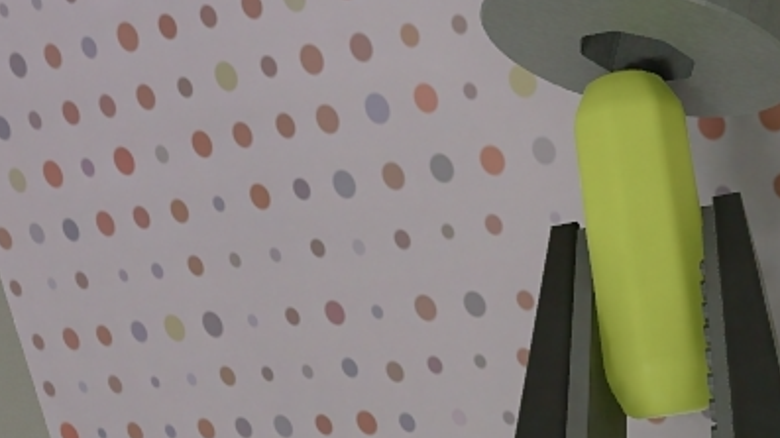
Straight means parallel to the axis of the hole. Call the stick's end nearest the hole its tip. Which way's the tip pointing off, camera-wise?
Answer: Away from the camera.
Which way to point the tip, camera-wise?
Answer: Toward the camera.
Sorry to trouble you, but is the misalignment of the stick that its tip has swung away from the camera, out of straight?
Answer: Yes
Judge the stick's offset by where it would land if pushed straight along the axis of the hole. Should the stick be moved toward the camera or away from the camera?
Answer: toward the camera
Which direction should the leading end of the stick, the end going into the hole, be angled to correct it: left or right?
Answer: right
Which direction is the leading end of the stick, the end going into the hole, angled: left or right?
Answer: left
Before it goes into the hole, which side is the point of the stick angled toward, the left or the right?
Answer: It's angled toward the left.
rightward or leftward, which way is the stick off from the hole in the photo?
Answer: leftward
